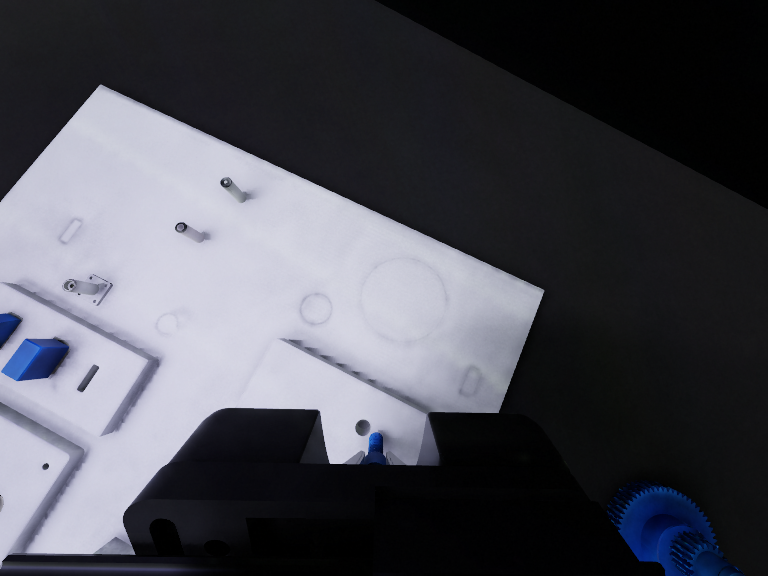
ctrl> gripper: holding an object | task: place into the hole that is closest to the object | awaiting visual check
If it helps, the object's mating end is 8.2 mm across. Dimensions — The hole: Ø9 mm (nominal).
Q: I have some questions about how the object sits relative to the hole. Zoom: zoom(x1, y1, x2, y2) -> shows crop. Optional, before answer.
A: zoom(320, 390, 420, 490)
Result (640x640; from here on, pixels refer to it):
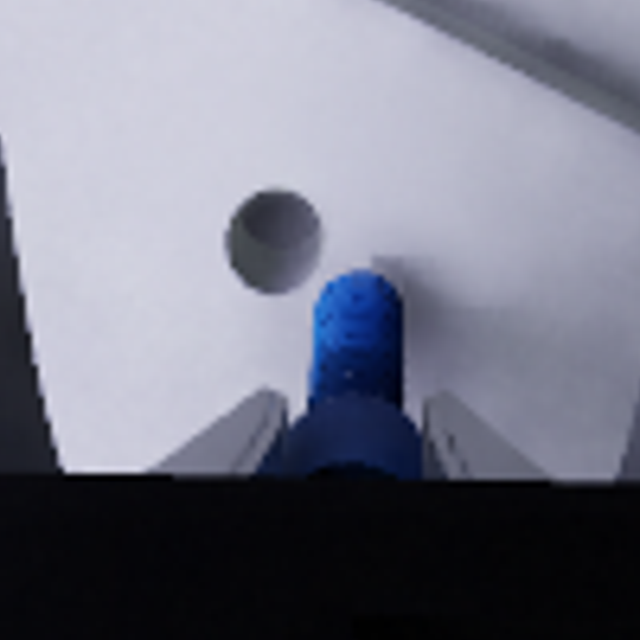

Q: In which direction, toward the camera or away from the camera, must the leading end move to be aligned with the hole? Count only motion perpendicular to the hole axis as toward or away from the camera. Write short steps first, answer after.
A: Leading end at (358, 308), hole at (275, 242)
Gap along the axis ≈ 3.9 mm
Pushed straight in, it lands at (358, 294)
Its miss has a component of 46.0 px away from the camera
Scale that way ≈ 11.54 px/mm
Offset = 46.0 / 11.54 = 4.0 mm
Answer: Toward

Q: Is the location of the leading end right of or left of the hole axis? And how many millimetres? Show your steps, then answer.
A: Leading end at (358, 308), hole at (275, 242)
Gap along the axis ≈ 3.9 mm
Pushed straight in, it lands at (358, 294)
Its miss has a component of 87.2 px right
Scale that way ≈ 10.65 px/mm
Offset = 87.2 / 10.65 = 8.2 mm
Answer: Right, 8.2 mm

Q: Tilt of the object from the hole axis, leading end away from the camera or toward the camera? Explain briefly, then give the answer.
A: If it were straight, the object would be seen about 18° from end-on
It's seen about 33° from end-on
Its back end leans 33 - 18 = 15° away from the camera, so its leading end points toward the camera
Answer: Toward
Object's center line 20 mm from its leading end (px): (352, 464)
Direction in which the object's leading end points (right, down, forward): [0.00, -0.07, 1.00]
